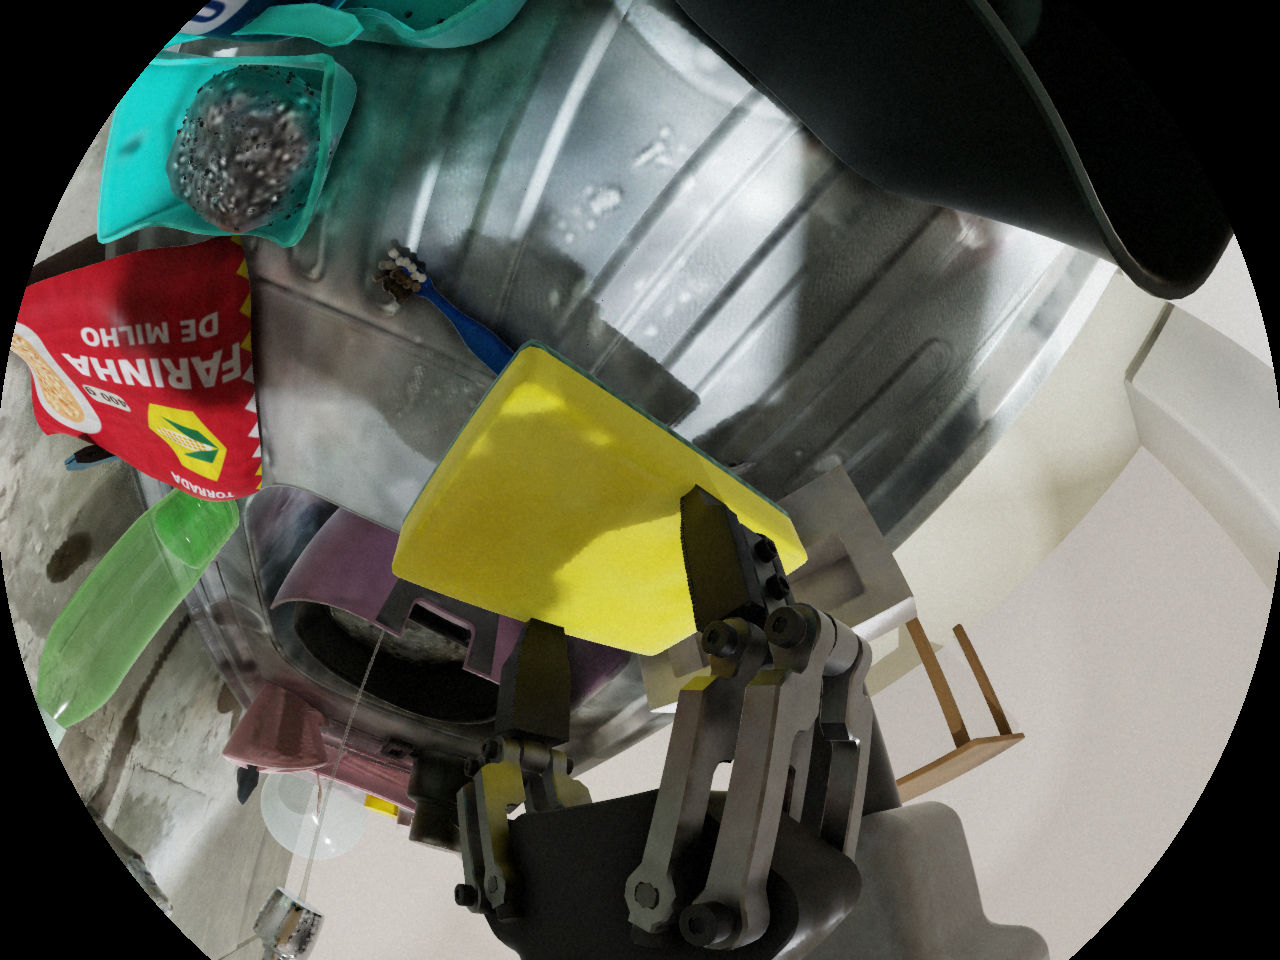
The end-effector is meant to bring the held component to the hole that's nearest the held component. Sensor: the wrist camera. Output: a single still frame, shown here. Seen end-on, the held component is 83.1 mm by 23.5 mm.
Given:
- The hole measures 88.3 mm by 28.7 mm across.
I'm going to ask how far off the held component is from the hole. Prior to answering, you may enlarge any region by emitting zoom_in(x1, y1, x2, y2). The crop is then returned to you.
zoom_in(350, 270, 940, 860)
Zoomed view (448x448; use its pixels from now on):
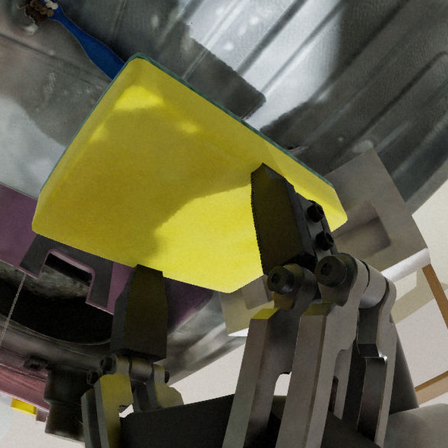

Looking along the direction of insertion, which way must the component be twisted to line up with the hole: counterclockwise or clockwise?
clockwise

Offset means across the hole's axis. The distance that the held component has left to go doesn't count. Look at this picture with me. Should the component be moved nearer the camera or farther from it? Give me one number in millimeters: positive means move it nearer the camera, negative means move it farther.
+13.6 mm

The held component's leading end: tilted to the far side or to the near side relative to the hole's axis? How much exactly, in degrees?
near side, 11.5°

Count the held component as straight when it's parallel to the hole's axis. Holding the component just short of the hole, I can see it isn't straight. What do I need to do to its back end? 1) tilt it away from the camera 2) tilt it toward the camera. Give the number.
2
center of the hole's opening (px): [307, 258]
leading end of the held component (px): [279, 244]
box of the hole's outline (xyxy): [235, 197, 392, 310]
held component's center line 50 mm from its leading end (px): [209, 214]
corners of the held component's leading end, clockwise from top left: [224, 260], [332, 184], [349, 221], [230, 294]
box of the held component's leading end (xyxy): [224, 184, 349, 294]
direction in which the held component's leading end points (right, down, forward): [0.73, 0.42, 0.54]
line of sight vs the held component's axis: 41.7°
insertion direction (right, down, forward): [0.58, 0.43, 0.69]
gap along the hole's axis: 10.9 mm
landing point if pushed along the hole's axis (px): [288, 248]
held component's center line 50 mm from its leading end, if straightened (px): [226, 216]
